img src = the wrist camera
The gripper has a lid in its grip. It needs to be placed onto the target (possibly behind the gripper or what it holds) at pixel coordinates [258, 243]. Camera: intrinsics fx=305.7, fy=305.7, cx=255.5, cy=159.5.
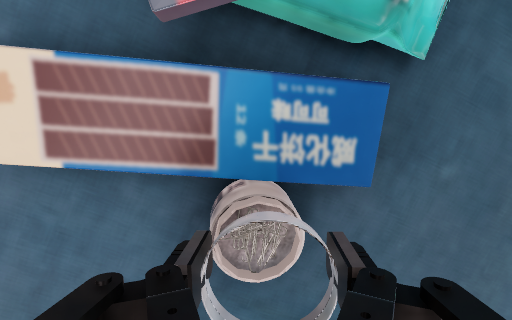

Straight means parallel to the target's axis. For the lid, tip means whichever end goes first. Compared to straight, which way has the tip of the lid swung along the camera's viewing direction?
Away from the camera
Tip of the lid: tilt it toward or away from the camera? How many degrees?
Toward, 7°
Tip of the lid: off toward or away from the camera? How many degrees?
Away, 7°
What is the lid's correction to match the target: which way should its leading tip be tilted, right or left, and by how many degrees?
Left, 7 degrees
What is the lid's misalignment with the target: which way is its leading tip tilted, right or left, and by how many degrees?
Right, 7 degrees
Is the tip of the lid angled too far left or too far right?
Too far right
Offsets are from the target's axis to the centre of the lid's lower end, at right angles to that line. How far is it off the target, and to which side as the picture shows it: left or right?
1.6 mm to the right
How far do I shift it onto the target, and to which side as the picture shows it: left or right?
1.6 mm to the left
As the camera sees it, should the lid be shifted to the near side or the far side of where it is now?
the far side
